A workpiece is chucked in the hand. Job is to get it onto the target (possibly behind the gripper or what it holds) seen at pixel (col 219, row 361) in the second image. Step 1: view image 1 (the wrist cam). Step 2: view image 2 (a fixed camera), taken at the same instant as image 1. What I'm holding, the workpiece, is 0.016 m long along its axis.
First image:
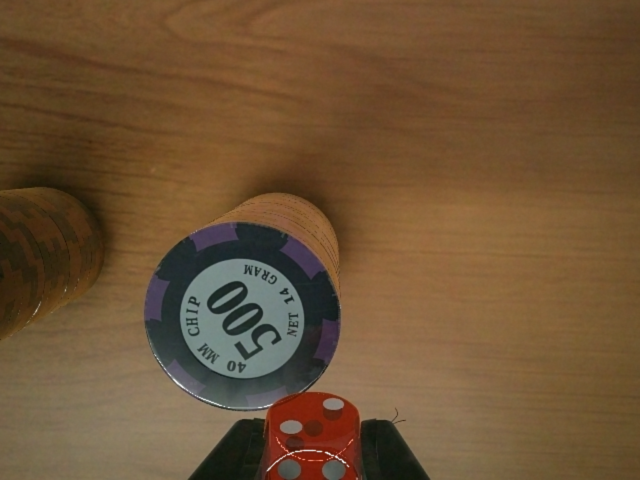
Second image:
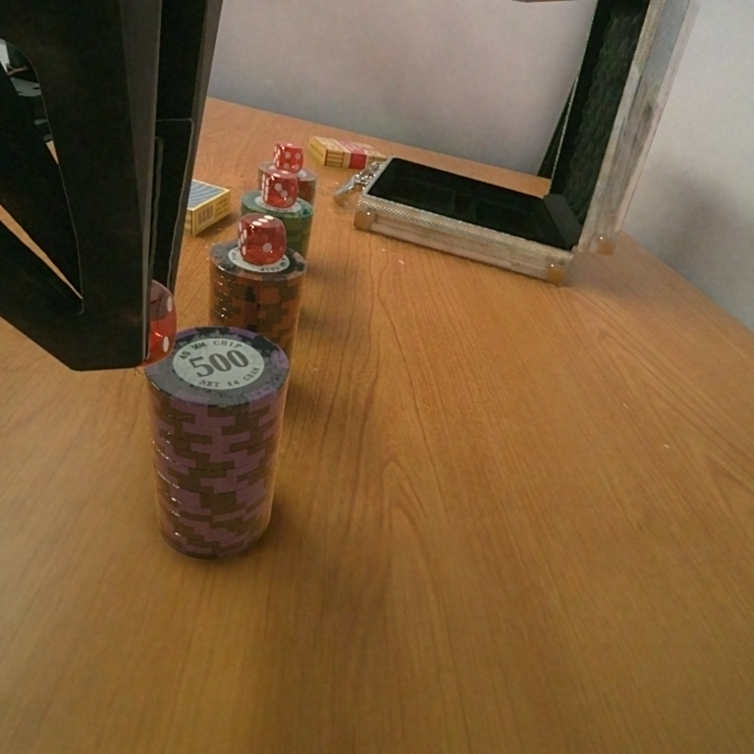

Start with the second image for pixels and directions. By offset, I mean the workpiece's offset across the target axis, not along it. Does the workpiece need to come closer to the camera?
No.

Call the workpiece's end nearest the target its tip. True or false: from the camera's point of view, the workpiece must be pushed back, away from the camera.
True

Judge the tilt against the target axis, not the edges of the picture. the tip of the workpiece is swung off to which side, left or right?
right

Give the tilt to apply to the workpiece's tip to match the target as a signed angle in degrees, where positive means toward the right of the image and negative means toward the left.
-6°

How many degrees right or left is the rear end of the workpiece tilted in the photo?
6° left.

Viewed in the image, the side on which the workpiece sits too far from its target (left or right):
Left
